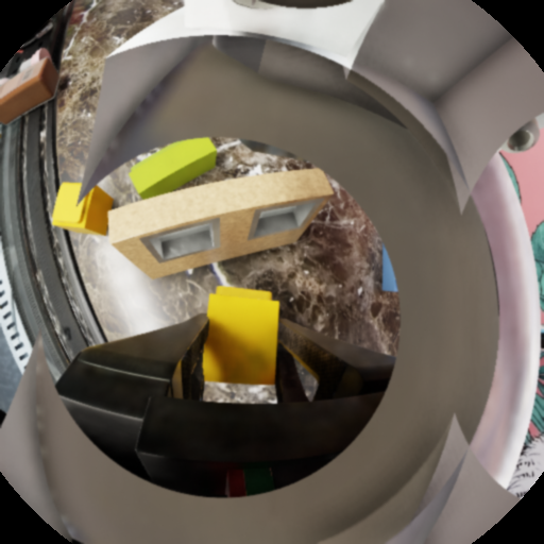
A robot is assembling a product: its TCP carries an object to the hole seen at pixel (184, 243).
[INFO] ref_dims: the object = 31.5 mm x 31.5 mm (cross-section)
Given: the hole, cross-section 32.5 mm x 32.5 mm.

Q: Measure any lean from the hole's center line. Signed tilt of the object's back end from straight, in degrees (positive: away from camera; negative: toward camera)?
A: -3°
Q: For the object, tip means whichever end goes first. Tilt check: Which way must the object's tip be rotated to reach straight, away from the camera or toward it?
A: The tip must be rotated 3° toward the camera.
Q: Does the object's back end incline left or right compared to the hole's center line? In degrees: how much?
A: 22° left
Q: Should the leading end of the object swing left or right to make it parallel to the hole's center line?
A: left
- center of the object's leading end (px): (242, 294)
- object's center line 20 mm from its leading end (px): (239, 333)
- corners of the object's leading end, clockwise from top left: (216, 284), (273, 291), (262, 301), (216, 296)
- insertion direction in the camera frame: [-0.31, -0.93, 0.19]
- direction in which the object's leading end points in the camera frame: [0.06, -0.95, 0.32]
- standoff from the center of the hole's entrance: 35.5 mm
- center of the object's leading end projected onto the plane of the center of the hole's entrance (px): (224, 232)
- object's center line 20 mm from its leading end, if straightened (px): (254, 331)
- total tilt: 23°
